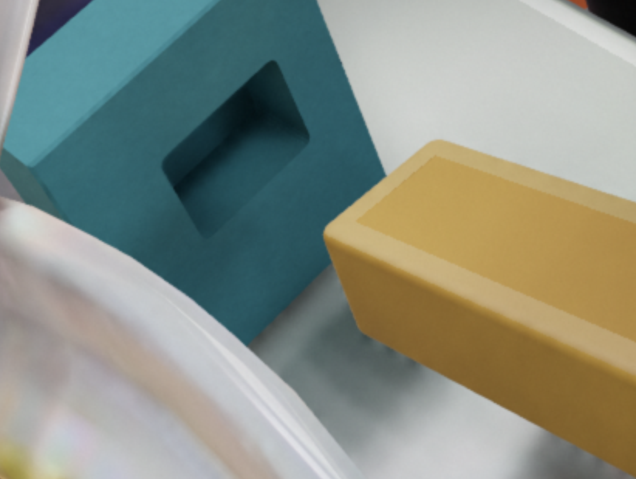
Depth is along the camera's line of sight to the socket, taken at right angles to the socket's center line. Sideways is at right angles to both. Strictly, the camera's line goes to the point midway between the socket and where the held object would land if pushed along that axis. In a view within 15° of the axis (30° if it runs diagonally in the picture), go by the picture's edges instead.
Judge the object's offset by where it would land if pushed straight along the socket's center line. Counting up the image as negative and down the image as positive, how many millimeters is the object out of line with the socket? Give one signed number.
-2.0 mm
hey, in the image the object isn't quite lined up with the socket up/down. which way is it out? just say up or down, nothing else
up
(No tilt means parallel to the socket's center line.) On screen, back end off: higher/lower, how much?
Higher, 7°
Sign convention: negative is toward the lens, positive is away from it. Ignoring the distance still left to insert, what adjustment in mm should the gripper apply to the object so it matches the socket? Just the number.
-1.7
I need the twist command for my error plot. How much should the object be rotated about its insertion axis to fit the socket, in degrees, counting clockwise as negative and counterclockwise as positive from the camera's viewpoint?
9°
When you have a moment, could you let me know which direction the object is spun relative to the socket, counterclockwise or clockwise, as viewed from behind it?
Clockwise
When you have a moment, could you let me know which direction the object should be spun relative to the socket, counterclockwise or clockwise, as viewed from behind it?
Counterclockwise
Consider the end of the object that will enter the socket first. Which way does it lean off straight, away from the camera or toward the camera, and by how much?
Away from the camera, 8°
